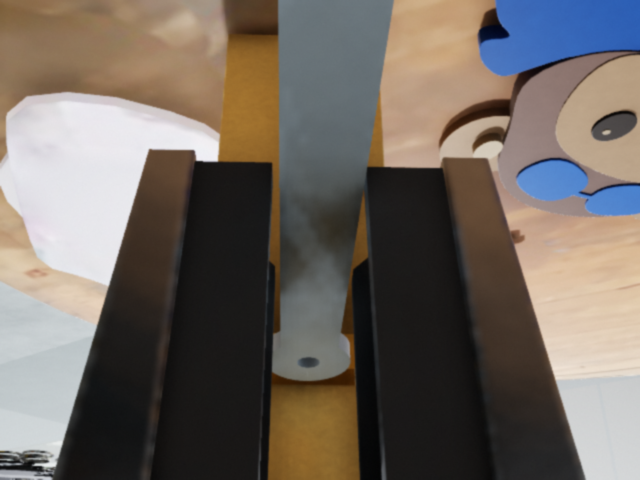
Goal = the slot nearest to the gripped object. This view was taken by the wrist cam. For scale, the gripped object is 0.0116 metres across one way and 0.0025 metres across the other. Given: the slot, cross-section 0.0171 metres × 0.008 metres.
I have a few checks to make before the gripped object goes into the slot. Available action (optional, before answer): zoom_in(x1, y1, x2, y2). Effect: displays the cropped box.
zoom_in(170, 200, 450, 480)
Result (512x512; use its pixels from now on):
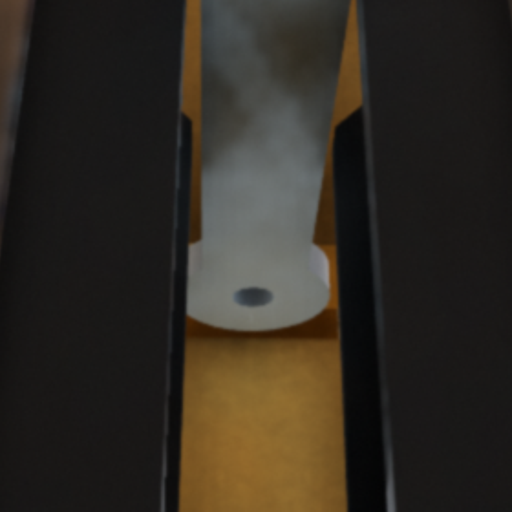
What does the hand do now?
Swing the gripped object's back end 8 degrees closer to the camera, pivoting on its leading end. Move the gripped object 2.9 mm farther from the camera. Then guide it straight in.
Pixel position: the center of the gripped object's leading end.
(250, 316)
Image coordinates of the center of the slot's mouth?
(250, 290)
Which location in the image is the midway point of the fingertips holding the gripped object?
(267, 77)
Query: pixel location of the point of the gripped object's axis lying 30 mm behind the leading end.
(267, 96)
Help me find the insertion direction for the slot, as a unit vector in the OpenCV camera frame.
[-0.04, 0.48, 0.88]
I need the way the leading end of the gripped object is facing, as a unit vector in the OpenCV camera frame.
[-0.05, 0.60, 0.80]
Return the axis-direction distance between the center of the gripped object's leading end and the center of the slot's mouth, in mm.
2.3 mm
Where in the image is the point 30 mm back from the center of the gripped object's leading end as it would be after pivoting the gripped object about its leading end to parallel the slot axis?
(261, 158)
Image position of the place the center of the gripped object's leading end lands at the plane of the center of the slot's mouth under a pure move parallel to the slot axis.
(249, 325)
